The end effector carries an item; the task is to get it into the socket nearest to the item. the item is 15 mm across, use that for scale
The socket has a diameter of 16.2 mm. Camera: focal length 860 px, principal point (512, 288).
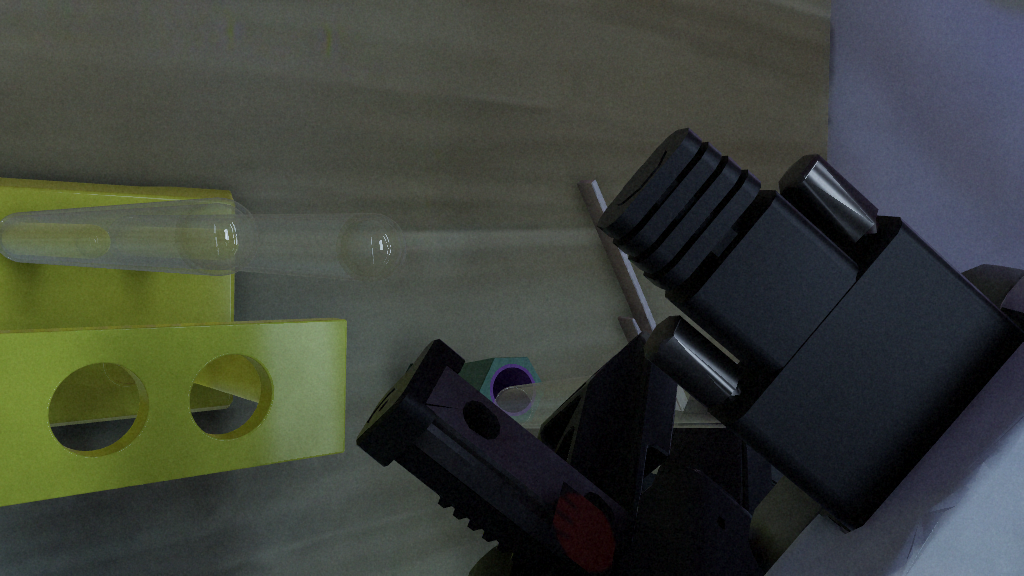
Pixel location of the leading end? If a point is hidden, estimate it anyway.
(513, 407)
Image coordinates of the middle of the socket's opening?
(513, 389)
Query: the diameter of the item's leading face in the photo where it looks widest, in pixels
43
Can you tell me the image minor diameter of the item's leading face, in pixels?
40
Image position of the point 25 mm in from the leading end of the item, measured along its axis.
(535, 405)
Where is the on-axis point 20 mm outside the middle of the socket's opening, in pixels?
(540, 386)
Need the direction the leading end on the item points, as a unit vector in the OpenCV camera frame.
[-0.28, 0.15, 0.95]
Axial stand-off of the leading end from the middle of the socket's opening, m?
0.0025 m
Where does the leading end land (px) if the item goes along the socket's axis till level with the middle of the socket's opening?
(510, 407)
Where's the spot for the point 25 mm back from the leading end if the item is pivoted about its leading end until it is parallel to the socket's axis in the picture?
(548, 404)
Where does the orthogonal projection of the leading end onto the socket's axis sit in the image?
(516, 389)
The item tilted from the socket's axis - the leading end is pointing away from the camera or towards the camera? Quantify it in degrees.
11° away
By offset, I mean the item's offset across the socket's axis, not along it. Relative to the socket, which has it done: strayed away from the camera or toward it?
toward
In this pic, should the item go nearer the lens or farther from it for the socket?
Farther
